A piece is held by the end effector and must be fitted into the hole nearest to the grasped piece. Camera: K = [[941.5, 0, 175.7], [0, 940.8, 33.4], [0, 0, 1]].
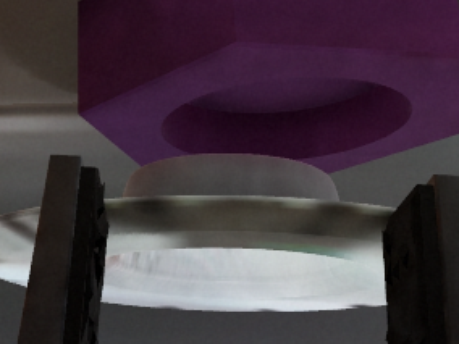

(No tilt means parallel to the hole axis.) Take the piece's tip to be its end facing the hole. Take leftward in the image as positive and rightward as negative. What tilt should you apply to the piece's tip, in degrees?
4°

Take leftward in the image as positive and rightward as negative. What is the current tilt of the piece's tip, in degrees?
-4°

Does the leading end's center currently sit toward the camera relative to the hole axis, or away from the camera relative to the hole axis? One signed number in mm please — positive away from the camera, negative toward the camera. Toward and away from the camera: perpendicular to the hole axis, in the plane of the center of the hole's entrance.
0.6

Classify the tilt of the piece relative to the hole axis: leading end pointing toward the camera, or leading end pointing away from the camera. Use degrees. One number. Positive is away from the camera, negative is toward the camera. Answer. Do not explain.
-1
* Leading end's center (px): (230, 180)
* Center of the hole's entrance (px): (285, 124)
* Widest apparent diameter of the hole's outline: 253 px
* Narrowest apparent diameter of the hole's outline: 81 px
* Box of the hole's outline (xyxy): [160, 77, 412, 161]
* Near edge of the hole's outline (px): (285, 77)
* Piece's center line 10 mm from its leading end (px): (229, 230)
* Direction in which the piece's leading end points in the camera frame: [0.03, -0.91, 0.41]
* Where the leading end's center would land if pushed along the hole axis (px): (226, 130)
